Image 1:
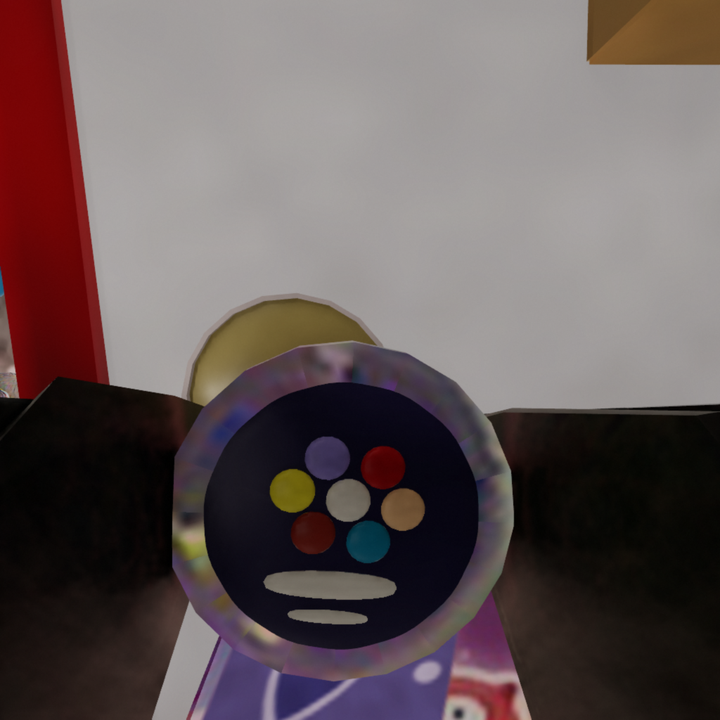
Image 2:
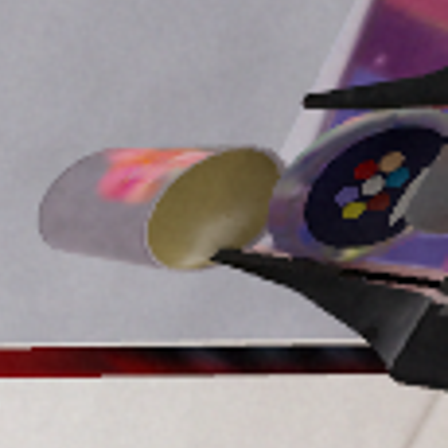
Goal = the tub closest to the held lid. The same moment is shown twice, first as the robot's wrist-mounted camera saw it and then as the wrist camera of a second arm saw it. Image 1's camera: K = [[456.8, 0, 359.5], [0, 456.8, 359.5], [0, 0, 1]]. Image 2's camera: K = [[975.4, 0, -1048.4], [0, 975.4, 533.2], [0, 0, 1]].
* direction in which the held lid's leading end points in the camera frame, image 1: [-0.06, -0.09, 0.99]
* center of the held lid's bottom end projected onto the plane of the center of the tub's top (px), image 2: (259, 182)
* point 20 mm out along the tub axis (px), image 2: (281, 216)
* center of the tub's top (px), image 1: (291, 401)
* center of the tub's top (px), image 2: (216, 211)
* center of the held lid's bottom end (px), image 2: (358, 187)
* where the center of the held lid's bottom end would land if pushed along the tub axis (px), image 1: (339, 444)
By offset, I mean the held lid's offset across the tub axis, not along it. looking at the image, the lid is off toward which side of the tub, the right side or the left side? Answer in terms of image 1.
the right side
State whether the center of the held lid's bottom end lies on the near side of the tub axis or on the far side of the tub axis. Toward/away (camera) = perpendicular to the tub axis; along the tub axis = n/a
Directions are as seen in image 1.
far side
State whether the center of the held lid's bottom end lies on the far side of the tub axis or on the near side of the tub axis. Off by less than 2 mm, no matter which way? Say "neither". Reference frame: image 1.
far side
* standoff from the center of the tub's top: 28.1 mm
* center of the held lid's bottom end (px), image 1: (342, 503)
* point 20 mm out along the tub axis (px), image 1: (280, 428)
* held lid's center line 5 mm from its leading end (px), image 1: (343, 517)
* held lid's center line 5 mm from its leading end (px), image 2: (376, 188)
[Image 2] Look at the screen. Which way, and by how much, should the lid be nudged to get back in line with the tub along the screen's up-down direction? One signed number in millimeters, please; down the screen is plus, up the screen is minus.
+10.2 mm
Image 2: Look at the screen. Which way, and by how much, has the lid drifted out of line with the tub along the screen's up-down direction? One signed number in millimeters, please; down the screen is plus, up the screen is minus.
-10.2 mm
